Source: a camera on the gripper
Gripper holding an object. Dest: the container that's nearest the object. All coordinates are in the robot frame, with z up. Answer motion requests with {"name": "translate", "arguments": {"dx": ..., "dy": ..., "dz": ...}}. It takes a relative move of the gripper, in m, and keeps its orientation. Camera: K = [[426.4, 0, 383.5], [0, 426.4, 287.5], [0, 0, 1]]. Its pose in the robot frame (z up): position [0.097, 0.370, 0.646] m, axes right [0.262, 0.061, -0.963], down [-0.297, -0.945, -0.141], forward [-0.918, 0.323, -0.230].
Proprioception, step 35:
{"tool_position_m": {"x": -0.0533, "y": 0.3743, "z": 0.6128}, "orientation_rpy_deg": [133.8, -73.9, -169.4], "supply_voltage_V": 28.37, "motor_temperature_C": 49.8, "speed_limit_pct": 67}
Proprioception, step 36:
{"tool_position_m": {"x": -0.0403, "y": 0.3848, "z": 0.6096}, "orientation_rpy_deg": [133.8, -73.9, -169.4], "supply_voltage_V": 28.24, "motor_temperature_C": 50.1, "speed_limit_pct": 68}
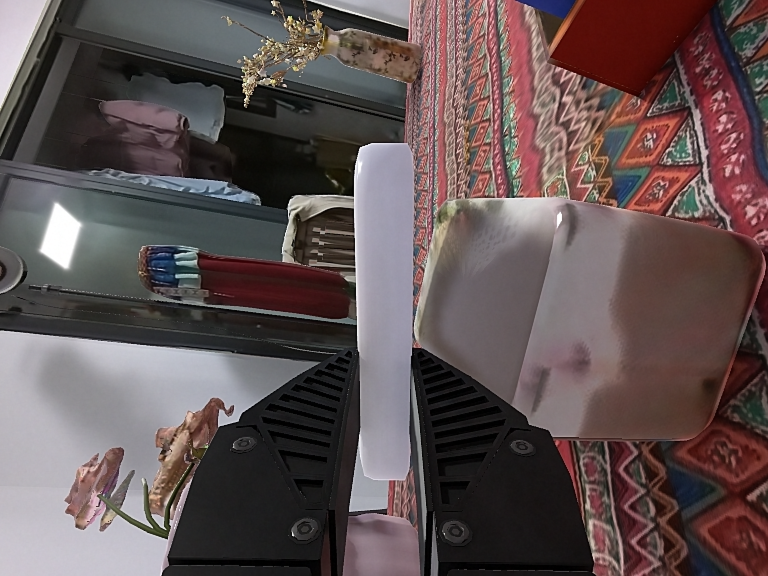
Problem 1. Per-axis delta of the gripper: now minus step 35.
{"x": 0.0130, "y": 0.0105, "z": -0.0032}
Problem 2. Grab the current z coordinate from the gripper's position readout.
0.6096
